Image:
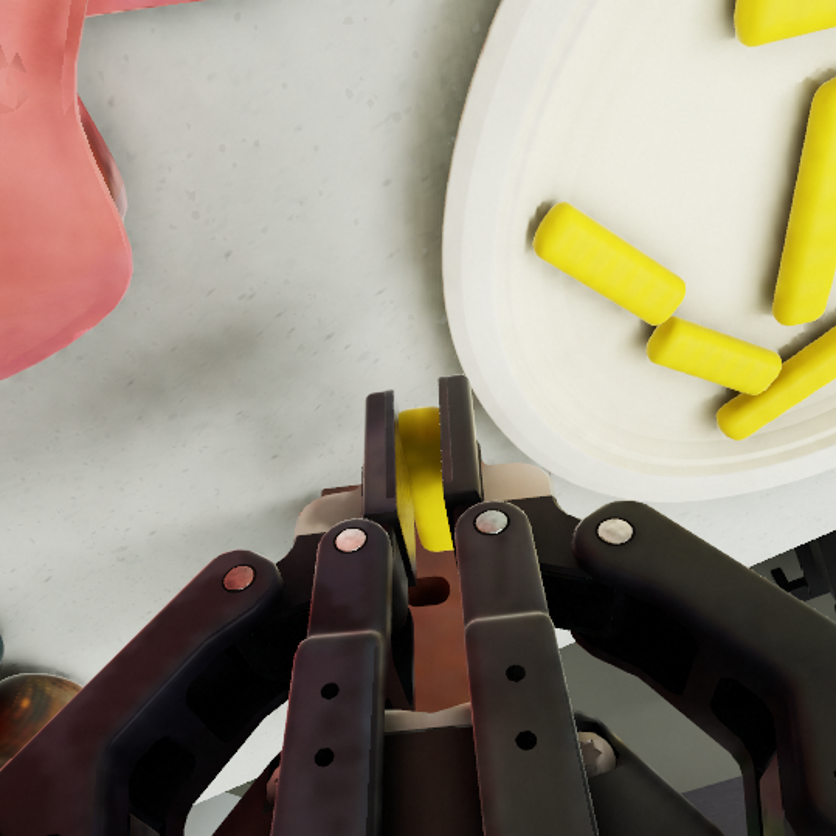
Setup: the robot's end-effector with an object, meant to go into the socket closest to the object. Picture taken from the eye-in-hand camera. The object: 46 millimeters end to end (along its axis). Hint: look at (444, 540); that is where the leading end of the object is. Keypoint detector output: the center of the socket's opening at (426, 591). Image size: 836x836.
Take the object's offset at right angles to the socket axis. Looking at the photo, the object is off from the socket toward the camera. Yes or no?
No
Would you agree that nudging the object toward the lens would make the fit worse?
No
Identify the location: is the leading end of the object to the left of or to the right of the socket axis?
right
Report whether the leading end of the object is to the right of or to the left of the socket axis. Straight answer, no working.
right
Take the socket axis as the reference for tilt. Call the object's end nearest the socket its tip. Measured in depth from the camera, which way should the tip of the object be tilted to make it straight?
Toward the camera
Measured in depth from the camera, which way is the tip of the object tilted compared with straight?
Away from the camera
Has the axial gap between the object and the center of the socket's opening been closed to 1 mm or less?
no
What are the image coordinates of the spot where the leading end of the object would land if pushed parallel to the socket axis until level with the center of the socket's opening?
(452, 581)
